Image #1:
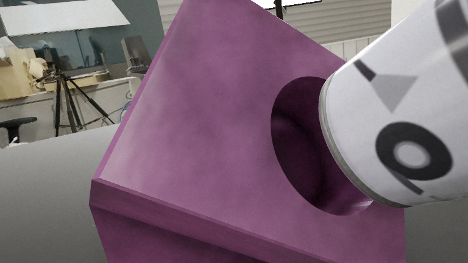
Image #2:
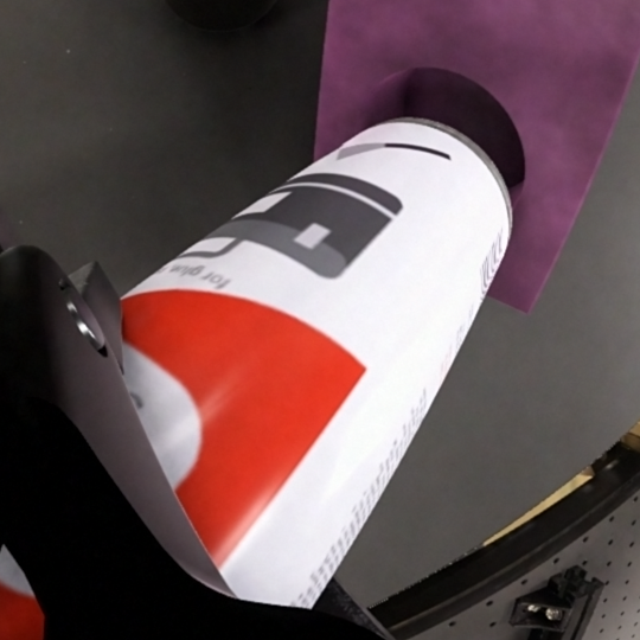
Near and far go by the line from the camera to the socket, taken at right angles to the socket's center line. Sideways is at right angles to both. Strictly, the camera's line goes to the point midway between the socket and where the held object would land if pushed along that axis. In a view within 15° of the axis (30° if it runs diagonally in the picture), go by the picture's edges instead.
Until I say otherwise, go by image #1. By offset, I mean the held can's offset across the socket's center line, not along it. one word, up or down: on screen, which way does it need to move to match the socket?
up
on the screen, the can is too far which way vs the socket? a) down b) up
a
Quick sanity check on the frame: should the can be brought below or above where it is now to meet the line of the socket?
Above
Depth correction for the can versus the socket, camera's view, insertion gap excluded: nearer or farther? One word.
nearer
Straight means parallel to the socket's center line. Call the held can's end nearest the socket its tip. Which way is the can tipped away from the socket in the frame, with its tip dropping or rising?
dropping
